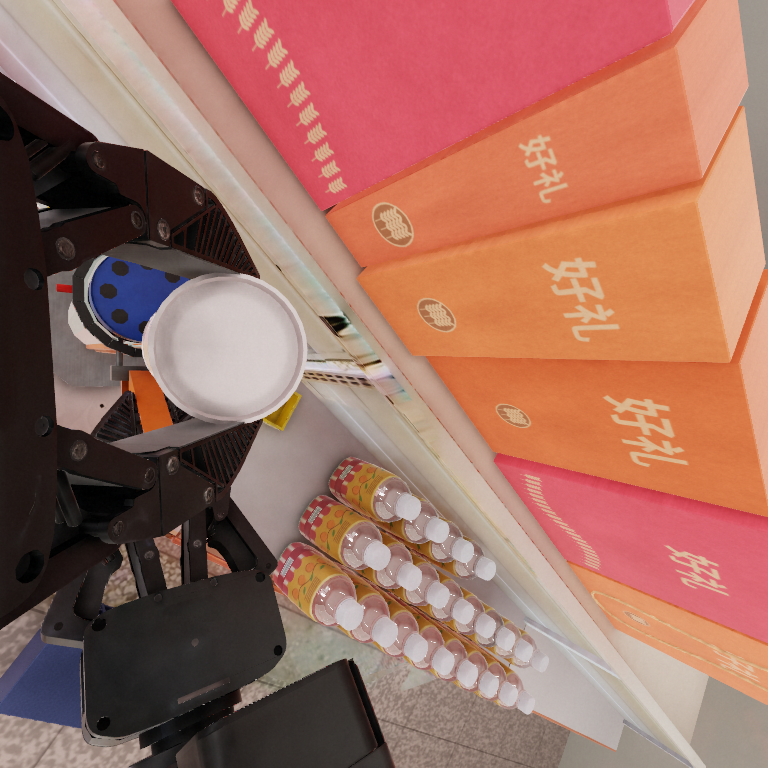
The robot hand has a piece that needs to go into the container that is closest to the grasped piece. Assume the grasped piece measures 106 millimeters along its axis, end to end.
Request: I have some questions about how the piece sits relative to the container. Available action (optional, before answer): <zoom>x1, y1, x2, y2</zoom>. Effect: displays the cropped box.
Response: <zoom>0, 160, 370, 530</zoom>
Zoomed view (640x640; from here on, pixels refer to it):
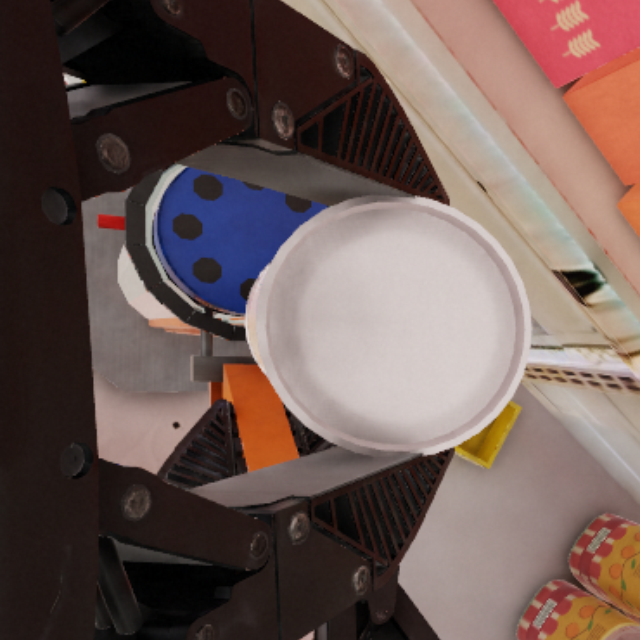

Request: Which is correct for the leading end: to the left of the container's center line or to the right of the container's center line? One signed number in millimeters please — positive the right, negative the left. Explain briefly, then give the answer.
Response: Leading end at (343, 324), container at (255, 236)
Gap along the axis ≈ 31.0 mm
Pushed straight in, it lands at (322, 324)
Its miss has a component of 63.0 px to the right
Scale that way ≈ 2.9 px/mm
Offset = 63.0 / 2.9 = 21.7 mm
=> 21.7

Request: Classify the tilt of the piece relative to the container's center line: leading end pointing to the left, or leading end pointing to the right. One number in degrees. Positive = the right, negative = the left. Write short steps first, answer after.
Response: Leading end at (343, 324)
50 mm back along its center line: (366, 325)
If it were straight, that would be at (387, 324)
The difference has a component of 20.4 px to the left
At about 3.42 px/mm, that's 20.4 / 3.42 = 6.0 mm
Its back end leans asin(6.0 / 50) = 7° that way, so its leading end points to the right
=> 7

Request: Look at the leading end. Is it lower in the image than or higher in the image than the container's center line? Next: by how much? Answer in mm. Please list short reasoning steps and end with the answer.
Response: Leading end at (343, 324), container at (255, 236)
Gap along the axis ≈ 31.0 mm
Pushed straight in, it lands at (322, 324)
Its miss has a component of 85.9 px toward the bottom of the picture
Scale that way ≈ 2.66 px/mm
Offset = 85.9 / 2.66 = 32.3 mm
=> 32.3 mm lower

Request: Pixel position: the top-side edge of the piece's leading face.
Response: (340, 237)

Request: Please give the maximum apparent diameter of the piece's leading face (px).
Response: 187

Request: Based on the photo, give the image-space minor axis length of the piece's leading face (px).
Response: 171

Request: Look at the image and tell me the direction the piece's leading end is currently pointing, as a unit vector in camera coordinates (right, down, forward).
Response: [-0.51, -0.08, 0.85]

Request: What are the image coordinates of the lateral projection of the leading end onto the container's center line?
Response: (271, 227)

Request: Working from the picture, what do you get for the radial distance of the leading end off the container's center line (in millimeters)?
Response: 38.9
